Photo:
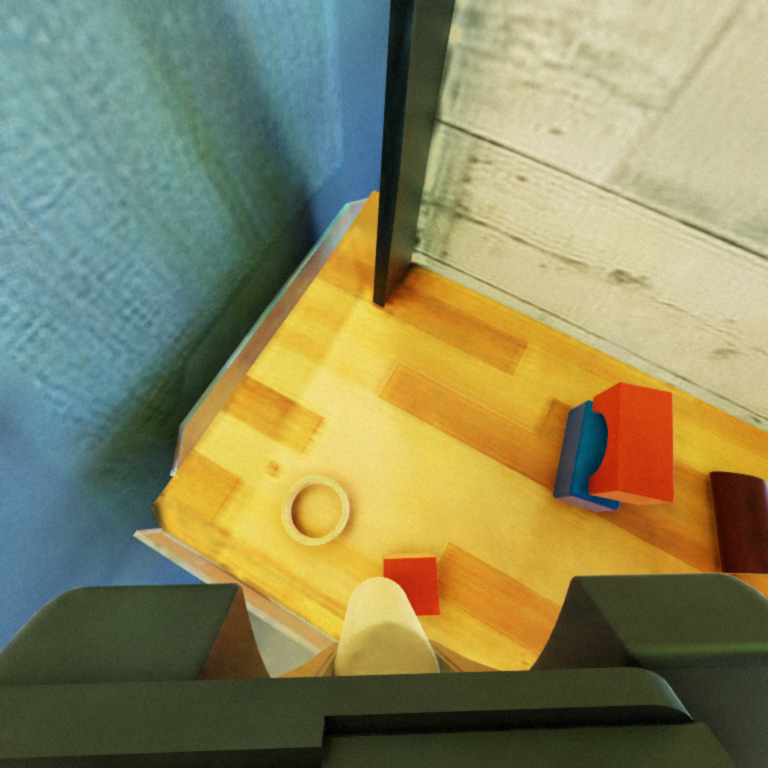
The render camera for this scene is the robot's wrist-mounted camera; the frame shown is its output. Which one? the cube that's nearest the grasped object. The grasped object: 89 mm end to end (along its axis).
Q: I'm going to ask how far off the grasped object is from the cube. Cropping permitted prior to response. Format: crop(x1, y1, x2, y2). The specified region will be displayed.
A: crop(250, 520, 470, 740)
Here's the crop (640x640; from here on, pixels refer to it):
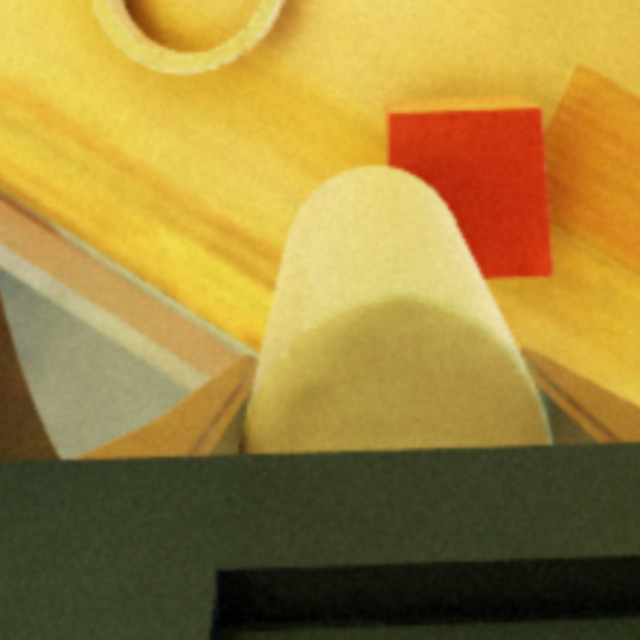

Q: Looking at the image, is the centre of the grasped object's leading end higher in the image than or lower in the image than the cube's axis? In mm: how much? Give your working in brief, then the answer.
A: Leading end at x=373, y=263, cube at x=469, y=193
Gap along the axis ≈ 25.4 mm
Pushed straight on, it lands at x=371, y=236
Its miss has a component of 42.0 px toward the bottom of the picture
Scale that way ≈ 6.14 px/mm
Offset = 42.0 / 6.14 = 6.8 mm
Answer: Lower, 6.8 mm

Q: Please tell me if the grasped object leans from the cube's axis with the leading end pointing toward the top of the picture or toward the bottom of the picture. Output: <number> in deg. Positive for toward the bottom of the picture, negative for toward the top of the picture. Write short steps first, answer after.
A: Leading end at x=373, y=263
50 mm back along its center line: x=383, y=352
If it were straight, that would be at x=379, y=343
The difference has a component of 8.6 px toward the bottom of the picture
At about 9.5 px/mm, that's 8.6 / 9.5 = 0.9 mm
Its rear end leans asin(0.9 / 50) = 1° that way, so its leading end points toward the top of the picture
Answer: -1

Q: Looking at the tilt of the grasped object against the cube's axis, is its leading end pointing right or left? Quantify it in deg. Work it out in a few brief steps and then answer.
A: Leading end at x=373, y=263
50 mm back along its center line: x=383, y=352
If it were straight, that would be at x=379, y=343
The difference has a component of 3.7 px right
At about 8.3 px/mm, that's 3.7 / 8.3 = 0.4 mm
Its rear end leans asin(0.4 / 50) = 0° that way
Answer: 0°

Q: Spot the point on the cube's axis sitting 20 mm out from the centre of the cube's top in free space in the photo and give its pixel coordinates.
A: x=480, y=210

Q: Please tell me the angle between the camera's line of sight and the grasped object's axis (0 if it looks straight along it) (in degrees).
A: 11°

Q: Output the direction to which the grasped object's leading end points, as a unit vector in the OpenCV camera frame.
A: [-0.04, 0.30, 0.95]

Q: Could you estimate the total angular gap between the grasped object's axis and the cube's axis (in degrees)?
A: 1°
